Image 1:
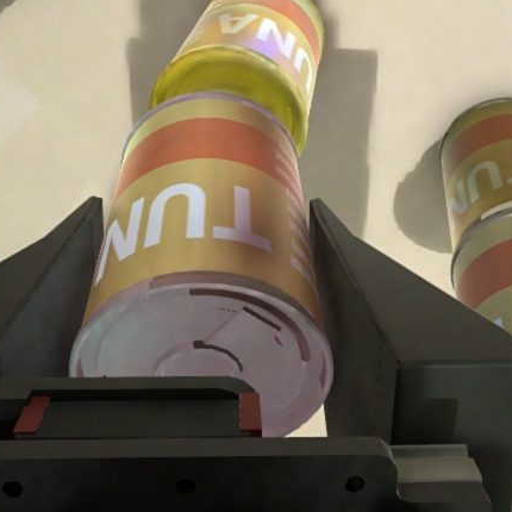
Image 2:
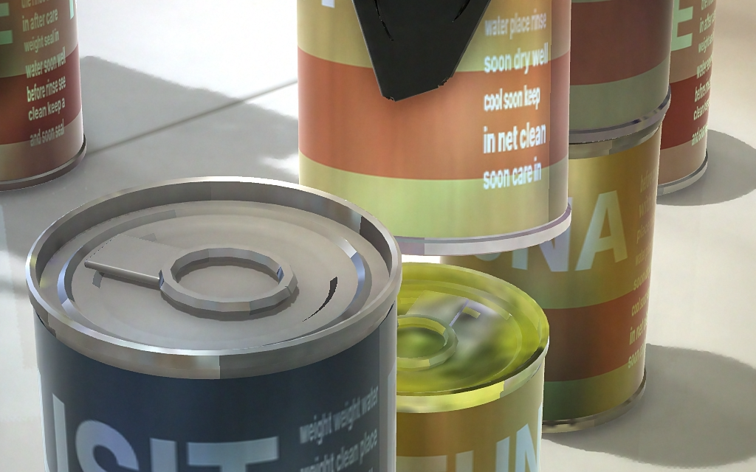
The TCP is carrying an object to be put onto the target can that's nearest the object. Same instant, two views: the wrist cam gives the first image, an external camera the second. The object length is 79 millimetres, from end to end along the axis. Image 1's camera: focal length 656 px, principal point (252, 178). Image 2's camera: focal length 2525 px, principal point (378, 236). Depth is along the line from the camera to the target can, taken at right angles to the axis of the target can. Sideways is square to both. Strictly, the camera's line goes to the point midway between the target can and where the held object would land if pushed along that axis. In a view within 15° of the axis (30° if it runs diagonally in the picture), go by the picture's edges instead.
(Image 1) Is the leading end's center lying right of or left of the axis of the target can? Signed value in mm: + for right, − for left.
1
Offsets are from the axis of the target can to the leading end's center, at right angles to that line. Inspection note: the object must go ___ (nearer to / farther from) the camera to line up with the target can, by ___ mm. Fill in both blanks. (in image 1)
Nearer to, 3 mm
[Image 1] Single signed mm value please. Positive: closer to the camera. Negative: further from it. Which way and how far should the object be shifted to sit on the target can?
3
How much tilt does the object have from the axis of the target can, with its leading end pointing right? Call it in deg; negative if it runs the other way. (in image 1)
-11
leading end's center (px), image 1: (210, 169)
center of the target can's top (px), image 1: (226, 123)
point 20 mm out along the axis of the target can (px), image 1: (213, 154)
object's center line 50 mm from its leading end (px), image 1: (206, 285)
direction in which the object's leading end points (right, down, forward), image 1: [-0.03, -0.57, 0.82]
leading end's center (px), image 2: (433, 218)
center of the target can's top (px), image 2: (414, 324)
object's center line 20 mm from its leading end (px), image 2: (434, 118)
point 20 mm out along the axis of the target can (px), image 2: (416, 235)
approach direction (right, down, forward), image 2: [-0.01, 0.88, 0.47]
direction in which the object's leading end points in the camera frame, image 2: [-0.01, 0.96, 0.27]
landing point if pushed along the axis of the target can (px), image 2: (430, 323)
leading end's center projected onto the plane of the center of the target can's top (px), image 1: (226, 132)
